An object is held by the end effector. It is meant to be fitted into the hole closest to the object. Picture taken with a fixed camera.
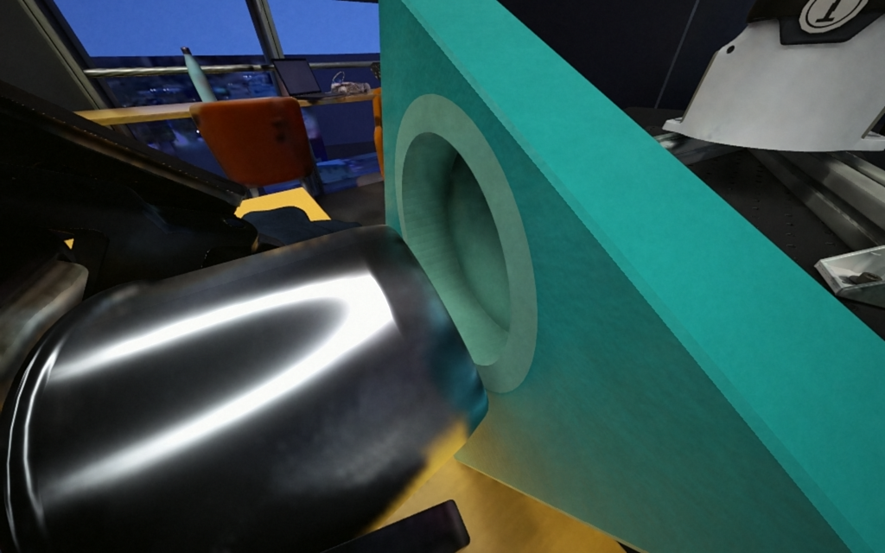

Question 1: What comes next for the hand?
Swing the object's back end 10° up in the image and 9° toward the camera, pivoting on its leading end. Move the object 0.015 m up in the image and 0.001 m away from the camera. Then guide it straight in.
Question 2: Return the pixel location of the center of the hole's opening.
(440, 257)
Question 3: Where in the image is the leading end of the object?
(435, 313)
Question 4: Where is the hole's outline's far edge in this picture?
(416, 272)
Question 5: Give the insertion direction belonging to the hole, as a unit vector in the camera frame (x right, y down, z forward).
[0.90, -0.29, 0.33]
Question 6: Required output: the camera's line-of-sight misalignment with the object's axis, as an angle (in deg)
85°
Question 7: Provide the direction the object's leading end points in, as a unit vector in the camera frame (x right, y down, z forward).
[0.87, -0.46, 0.18]
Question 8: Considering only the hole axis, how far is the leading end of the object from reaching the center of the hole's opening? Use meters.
0.007 m
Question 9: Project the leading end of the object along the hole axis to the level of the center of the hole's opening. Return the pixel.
(458, 305)
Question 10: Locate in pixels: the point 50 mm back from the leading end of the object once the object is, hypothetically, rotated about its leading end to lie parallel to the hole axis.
(234, 387)
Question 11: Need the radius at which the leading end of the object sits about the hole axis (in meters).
0.015 m
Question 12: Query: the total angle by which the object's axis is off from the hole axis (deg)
13°
